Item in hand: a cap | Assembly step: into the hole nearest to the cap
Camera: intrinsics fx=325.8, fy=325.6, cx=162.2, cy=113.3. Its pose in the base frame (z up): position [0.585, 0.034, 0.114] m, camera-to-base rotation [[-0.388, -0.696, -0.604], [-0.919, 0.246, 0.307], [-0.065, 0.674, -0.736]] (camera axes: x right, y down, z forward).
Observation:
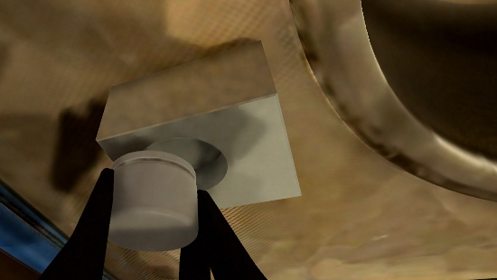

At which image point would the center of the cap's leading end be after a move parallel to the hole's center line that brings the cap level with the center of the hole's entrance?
(155, 152)
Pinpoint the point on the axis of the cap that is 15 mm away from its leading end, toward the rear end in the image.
(149, 215)
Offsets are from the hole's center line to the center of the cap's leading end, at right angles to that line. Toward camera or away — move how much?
8.0 mm away from the camera.
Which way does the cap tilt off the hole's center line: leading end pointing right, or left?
Left
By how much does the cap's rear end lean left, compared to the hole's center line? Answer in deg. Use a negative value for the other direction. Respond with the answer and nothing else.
-2
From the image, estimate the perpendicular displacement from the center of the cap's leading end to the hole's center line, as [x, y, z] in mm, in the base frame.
[-11.8, -6.6, 0.0]
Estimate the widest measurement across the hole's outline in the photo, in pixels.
90
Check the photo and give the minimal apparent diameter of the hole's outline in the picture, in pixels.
56
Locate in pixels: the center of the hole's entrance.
(182, 168)
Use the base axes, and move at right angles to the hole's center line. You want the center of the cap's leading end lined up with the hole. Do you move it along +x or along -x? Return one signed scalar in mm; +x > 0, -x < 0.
-11.8
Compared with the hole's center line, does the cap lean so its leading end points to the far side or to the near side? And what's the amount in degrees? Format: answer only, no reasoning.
5° to the near side
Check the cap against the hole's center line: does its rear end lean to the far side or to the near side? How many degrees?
5° to the far side
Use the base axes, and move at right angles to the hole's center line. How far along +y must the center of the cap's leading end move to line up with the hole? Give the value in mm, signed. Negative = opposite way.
-6.6
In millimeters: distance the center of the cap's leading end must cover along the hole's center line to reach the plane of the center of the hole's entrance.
10.6 mm
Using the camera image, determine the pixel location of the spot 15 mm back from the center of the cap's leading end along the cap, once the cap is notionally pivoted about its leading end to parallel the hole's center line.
(148, 213)
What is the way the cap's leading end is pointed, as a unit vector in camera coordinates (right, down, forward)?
[0.04, -0.73, 0.68]
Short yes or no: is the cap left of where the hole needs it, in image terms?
Yes
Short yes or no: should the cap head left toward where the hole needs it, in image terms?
No
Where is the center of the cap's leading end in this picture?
(152, 175)
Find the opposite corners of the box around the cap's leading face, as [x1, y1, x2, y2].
[109, 149, 195, 196]
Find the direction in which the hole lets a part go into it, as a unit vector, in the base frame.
[0.00, 0.00, -1.00]
